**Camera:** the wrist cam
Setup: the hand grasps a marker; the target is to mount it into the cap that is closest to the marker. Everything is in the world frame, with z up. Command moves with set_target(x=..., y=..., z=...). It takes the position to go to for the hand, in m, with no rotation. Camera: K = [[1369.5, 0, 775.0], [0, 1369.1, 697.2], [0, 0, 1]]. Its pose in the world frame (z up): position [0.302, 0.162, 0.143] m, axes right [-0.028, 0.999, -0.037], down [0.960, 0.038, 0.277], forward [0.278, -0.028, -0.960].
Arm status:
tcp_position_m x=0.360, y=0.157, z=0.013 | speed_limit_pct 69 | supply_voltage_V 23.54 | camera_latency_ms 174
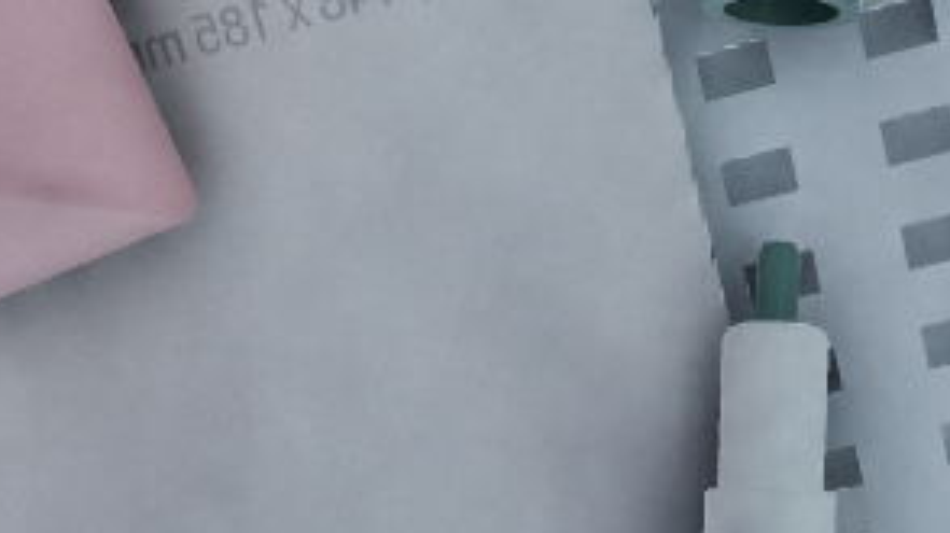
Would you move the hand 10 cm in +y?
set_target(x=0.360, y=0.257, z=0.013)
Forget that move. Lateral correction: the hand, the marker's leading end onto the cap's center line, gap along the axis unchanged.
set_target(x=0.360, y=0.157, z=0.016)
